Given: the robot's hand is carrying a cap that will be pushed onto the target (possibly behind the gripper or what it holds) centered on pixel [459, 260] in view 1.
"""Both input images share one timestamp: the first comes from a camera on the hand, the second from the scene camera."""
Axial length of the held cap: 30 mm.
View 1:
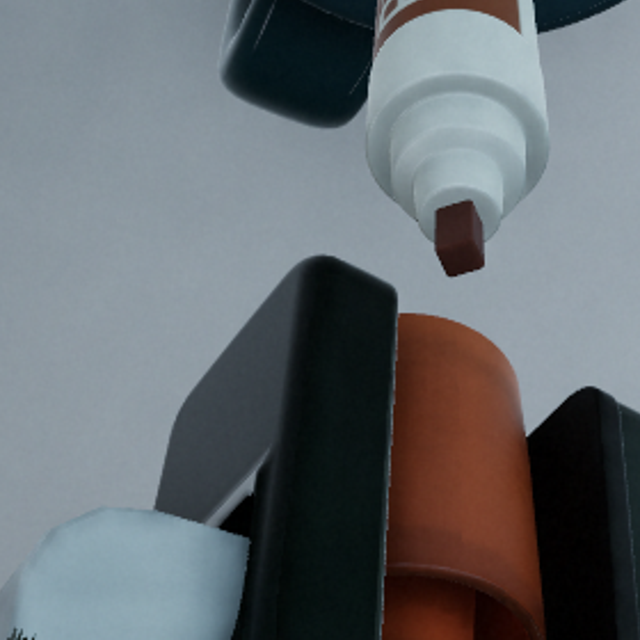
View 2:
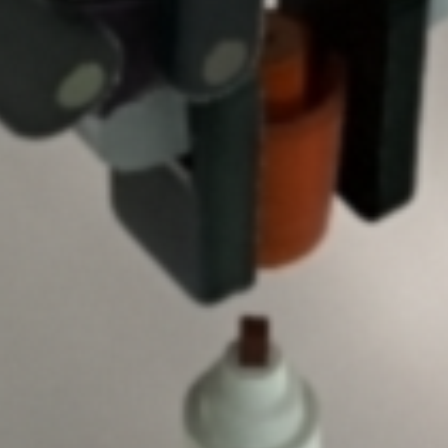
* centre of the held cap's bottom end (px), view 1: [406, 397]
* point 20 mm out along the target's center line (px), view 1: [462, 421]
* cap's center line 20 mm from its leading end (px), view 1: [401, 596]
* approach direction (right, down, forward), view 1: [-0.11, -0.58, 0.81]
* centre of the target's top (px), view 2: [254, 326]
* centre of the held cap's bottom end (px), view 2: [256, 214]
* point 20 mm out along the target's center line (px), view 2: [257, 218]
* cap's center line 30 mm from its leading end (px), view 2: [263, 39]
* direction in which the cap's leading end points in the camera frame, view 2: [-0.03, 0.72, 0.69]
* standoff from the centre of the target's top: 15 mm
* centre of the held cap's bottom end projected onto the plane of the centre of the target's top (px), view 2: [253, 296]
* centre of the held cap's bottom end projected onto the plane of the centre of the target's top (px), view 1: [409, 276]
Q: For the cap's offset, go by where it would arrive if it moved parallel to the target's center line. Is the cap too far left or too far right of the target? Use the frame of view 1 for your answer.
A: left
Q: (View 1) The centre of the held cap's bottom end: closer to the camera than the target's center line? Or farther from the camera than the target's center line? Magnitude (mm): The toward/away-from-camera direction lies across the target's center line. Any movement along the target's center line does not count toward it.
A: farther, 2 mm
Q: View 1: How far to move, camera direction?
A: 2 mm toward the camera.
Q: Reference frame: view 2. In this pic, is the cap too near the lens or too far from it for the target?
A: Too far
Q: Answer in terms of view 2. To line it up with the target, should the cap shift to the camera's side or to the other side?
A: the camera's side
